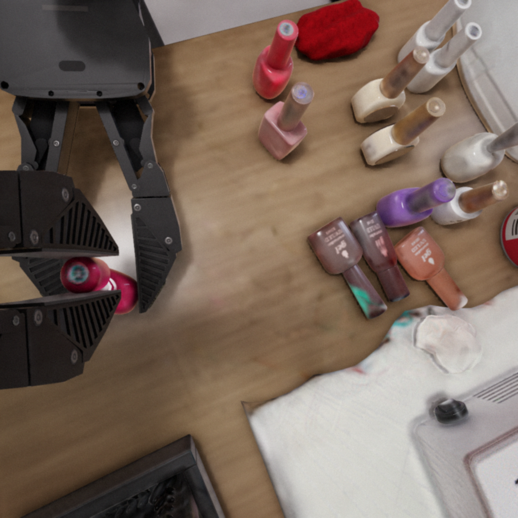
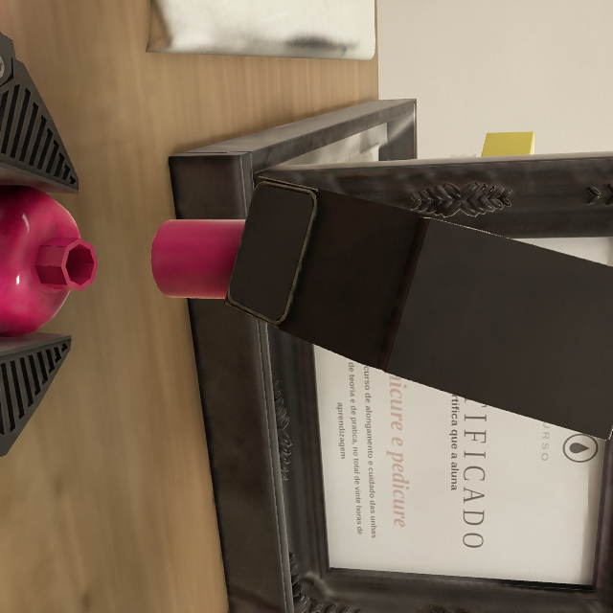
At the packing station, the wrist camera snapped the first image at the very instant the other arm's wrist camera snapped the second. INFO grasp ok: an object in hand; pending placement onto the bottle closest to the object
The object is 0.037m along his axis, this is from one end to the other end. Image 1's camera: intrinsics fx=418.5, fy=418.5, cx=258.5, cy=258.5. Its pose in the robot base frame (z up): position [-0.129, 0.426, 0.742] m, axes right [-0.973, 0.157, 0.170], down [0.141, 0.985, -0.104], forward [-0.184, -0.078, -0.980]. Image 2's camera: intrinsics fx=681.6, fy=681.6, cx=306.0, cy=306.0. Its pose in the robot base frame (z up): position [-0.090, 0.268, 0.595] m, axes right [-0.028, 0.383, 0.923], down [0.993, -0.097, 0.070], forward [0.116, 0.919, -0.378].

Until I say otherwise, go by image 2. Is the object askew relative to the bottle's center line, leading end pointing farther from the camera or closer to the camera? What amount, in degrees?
5° closer

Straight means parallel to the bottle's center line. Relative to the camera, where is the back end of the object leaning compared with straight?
Away from the camera

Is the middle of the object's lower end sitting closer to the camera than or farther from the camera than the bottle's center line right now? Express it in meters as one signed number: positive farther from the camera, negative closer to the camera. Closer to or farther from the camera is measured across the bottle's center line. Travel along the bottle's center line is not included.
-0.006

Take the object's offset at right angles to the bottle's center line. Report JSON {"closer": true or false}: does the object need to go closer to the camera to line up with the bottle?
{"closer": false}
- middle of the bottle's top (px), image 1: (100, 288)
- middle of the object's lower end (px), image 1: (93, 274)
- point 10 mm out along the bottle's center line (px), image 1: (96, 287)
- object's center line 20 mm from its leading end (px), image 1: (85, 274)
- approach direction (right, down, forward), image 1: [-0.17, 0.10, 0.98]
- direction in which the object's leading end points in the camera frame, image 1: [-0.21, 0.03, 0.98]
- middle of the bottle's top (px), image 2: (80, 264)
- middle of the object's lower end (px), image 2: (169, 258)
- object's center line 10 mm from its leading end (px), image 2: (208, 259)
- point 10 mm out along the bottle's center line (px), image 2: (111, 266)
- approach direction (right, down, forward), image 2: [-0.92, -0.07, 0.38]
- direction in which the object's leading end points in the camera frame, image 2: [-0.95, -0.03, 0.30]
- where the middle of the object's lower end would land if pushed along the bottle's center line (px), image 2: (63, 253)
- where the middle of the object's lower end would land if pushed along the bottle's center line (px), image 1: (104, 277)

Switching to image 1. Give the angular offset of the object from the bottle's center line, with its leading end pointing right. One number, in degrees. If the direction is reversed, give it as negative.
-2

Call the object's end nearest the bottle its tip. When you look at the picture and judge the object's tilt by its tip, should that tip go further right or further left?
The tip should go further right.
